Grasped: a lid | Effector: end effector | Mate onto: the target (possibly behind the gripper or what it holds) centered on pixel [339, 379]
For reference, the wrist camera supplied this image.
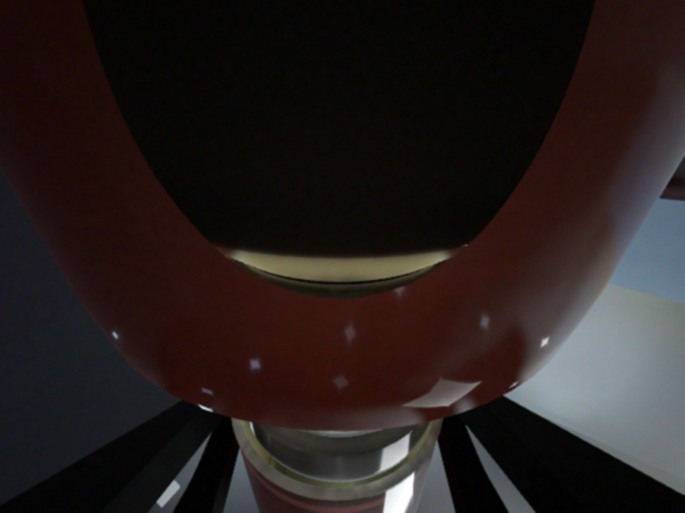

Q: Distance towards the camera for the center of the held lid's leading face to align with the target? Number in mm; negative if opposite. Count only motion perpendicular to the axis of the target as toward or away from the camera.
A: 6.3

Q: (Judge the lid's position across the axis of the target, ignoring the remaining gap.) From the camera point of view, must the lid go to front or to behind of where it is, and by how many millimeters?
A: To front, 6.3 mm

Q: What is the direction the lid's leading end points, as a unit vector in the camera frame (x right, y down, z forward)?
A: [0.01, -0.89, -0.46]

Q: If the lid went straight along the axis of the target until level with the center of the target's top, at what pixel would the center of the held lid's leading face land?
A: [338, 361]

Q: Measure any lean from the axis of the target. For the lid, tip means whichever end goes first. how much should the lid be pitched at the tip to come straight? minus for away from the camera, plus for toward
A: +3.9°

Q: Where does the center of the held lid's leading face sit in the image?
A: [337, 379]
